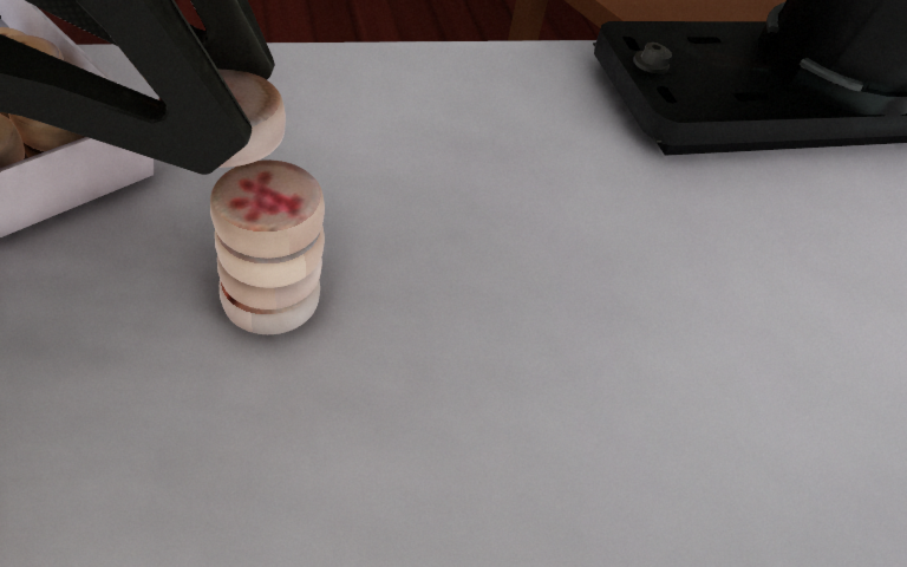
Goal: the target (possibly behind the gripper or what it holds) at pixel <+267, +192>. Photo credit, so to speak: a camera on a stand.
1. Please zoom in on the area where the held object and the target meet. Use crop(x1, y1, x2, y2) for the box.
crop(50, 10, 370, 330)
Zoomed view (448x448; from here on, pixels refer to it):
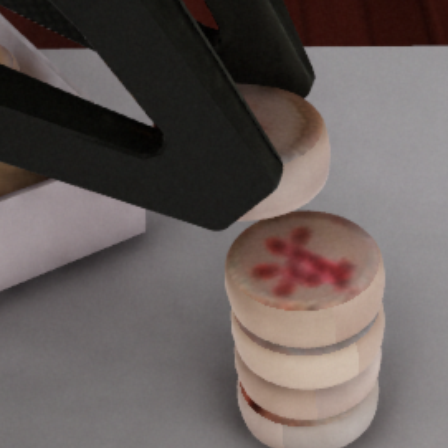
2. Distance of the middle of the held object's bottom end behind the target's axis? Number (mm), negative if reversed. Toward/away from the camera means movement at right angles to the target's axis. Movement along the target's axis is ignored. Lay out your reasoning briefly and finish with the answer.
Bottom at (246, 176), target at (304, 255)
Gap along the axis ≈ 12.4 mm
Pushed straight on, it lands at (254, 235)
Its miss has a component of 24.1 px away from the viewer
Scale that way ≈ 3.96 px/mm
Offset = 24.1 / 3.96 = 6.1 mm
Answer: 6.1
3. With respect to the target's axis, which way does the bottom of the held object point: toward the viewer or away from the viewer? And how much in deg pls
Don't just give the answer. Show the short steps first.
If it were straight, the held object would be seen about 52° from end-on
It's seen about 56° from end-on
Its tail end leans 56 - 52 = 4° away from the viewer, so its bottom points toward the viewer
Answer: Toward, 4 deg
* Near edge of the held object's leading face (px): (251, 225)
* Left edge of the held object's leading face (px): (161, 181)
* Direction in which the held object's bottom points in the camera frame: [-0.11, 0.69, 0.72]
